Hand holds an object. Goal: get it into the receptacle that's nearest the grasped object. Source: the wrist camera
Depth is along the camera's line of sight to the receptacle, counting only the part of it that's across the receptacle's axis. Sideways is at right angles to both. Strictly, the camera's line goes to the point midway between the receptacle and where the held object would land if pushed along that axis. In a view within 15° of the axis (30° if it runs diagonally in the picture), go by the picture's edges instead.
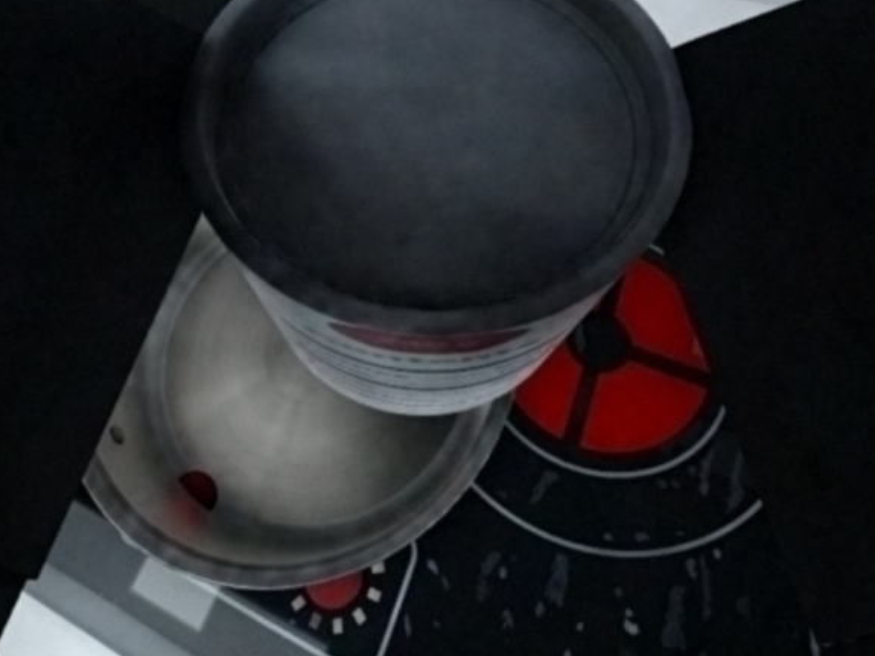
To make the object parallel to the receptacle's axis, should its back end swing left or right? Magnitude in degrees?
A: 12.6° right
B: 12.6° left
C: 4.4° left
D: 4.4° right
C

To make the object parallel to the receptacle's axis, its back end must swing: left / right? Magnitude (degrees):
Left, 4.4°
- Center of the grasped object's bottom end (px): (419, 257)
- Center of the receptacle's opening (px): (284, 315)
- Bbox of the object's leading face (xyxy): [268, 132, 573, 415]
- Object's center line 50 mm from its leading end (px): (429, 110)
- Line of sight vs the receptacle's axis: 23.8°
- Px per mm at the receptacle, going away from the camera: 4.4
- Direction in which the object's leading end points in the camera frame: [0.03, 0.45, 0.89]
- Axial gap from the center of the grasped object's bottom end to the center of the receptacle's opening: 2.8 mm
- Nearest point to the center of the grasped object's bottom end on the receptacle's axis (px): (280, 311)
